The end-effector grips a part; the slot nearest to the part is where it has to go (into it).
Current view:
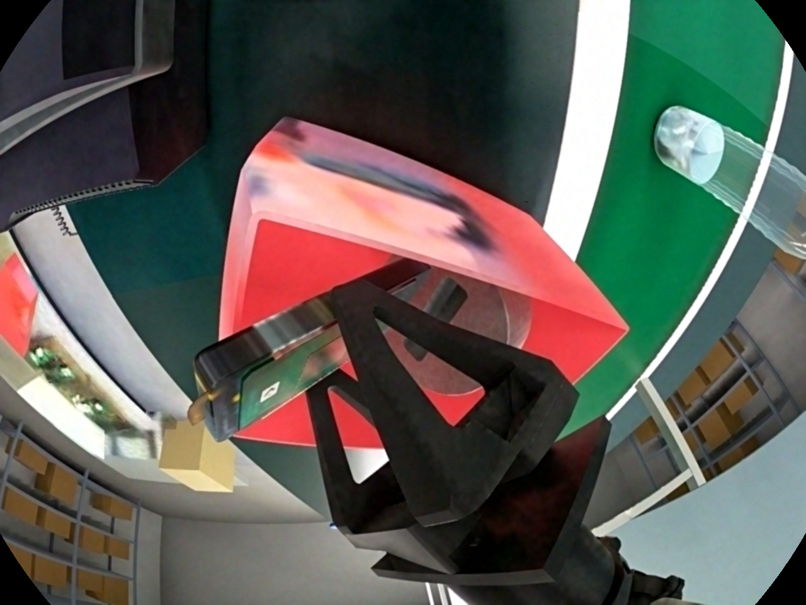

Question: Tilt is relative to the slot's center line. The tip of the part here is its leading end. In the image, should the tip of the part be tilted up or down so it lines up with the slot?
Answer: down
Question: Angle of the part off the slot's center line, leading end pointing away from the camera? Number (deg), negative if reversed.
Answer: 1
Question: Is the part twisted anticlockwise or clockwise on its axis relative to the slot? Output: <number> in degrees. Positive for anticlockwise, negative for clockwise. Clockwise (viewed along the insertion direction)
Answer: -6
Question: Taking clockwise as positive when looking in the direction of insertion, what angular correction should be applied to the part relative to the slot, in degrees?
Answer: -6°
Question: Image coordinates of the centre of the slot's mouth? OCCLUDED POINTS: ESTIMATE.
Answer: x=432, y=322
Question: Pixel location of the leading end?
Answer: x=402, y=295
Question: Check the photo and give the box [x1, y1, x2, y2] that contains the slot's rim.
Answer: [401, 273, 469, 363]
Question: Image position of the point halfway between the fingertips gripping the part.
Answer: x=325, y=330
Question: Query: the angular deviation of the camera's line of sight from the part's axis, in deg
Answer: 41 deg
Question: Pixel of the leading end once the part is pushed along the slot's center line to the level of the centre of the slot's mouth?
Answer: x=423, y=287
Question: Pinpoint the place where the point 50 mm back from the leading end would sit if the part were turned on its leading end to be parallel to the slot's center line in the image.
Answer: x=326, y=320
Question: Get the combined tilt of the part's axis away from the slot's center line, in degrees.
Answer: 7 deg
